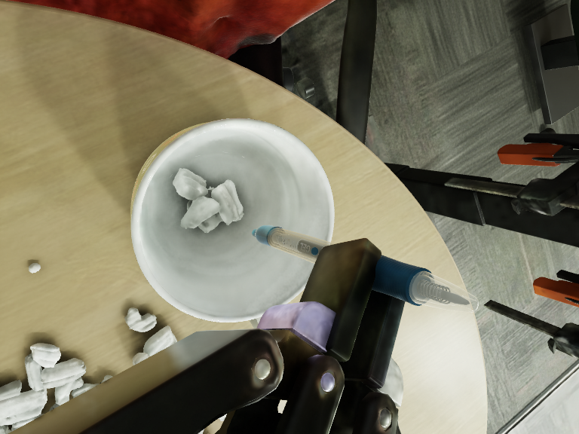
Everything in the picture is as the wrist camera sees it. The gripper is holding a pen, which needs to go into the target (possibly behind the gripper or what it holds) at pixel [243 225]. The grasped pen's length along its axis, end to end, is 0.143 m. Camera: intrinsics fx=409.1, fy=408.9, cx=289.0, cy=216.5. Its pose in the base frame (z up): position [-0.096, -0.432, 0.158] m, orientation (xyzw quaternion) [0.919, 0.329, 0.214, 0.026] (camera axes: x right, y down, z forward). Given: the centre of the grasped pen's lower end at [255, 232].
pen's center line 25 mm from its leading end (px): [273, 238]
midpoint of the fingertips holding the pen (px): [366, 261]
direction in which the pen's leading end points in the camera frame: [-0.43, -0.09, 0.90]
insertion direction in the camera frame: [-0.38, -0.19, 0.91]
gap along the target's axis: 13.7 mm
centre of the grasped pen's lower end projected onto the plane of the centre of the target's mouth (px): [247, 227]
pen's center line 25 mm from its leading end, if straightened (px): [270, 244]
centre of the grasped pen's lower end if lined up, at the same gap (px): [250, 230]
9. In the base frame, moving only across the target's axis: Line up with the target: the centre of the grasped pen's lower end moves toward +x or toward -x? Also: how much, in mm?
3.0 mm -x
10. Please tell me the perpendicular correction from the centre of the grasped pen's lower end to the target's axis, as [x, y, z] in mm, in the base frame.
[-3.0, -0.9, 0.0]
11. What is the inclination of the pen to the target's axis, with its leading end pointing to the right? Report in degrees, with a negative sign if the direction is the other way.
-4
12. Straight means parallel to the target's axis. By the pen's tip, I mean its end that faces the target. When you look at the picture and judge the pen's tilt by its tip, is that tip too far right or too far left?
The tip is too far left.
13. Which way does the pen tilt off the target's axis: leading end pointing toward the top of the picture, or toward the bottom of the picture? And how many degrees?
6° down
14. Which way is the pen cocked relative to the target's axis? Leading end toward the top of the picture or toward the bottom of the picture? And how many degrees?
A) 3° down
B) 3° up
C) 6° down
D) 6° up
C
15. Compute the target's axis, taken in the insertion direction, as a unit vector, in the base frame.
[0.00, 0.00, -1.00]
